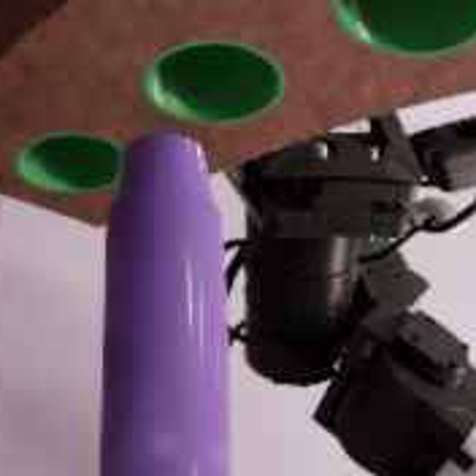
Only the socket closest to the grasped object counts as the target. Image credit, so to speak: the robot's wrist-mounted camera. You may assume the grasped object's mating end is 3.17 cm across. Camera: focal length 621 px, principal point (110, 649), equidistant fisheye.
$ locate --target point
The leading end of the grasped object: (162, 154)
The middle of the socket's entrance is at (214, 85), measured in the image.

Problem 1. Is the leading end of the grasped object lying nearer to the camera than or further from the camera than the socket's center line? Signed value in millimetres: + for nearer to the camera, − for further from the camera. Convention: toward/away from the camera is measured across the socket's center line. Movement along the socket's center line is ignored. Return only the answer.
-8.0
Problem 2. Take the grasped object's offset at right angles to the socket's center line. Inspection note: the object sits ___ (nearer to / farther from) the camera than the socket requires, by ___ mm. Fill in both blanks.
Farther from, 8.0 mm
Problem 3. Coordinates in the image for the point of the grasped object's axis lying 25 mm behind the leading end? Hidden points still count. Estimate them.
(164, 223)
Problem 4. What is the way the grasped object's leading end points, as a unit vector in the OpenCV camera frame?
[0.01, -0.99, -0.16]
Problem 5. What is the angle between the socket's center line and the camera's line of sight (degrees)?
48.3°
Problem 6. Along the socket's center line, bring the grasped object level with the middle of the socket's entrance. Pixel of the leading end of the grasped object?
(159, 102)
